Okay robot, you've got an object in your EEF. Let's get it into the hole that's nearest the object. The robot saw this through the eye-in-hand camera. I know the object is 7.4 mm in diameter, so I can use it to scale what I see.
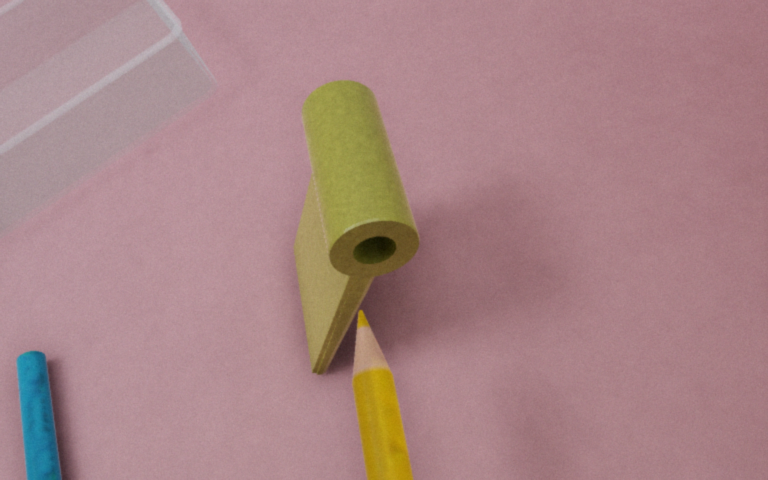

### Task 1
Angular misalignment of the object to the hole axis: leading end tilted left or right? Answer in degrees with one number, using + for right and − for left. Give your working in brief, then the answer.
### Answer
Leading end at (360, 310)
20 mm back along its center line: (378, 415)
If it were straight, that would be at (382, 411)
The difference has a component of 4.1 px left
At about 5.93 px/mm, that's 4.1 / 5.93 = 0.7 mm
Its back end leans asin(0.7 / 20) = 2° that way, so its leading end points right
So: 2
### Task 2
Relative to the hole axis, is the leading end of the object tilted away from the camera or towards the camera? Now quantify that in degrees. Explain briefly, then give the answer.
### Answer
If it were straight, the object would be seen about 59° from end-on
It's seen about 63° from end-on
Its back end leans 63 - 59 = 4° away from the camera, so its leading end points towards the camera
So: towards, 4 deg
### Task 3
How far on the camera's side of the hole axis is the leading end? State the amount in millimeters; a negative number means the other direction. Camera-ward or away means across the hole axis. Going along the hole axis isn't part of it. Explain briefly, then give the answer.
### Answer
Leading end at (360, 310), hole at (374, 250)
Gap along the axis ≈ 8.6 mm
Pushed straight in, it lands at (352, 273)
Its miss has a component of 17.7 px away from the camera
Scale that way ≈ 2.99 px/mm
Offset = 17.7 / 2.99 = 5.9 mm
So: -5.9
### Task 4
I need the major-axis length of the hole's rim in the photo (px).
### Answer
44 px
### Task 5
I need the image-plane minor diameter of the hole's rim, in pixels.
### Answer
26 px
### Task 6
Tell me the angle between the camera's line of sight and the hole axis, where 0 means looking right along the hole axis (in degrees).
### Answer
54 deg
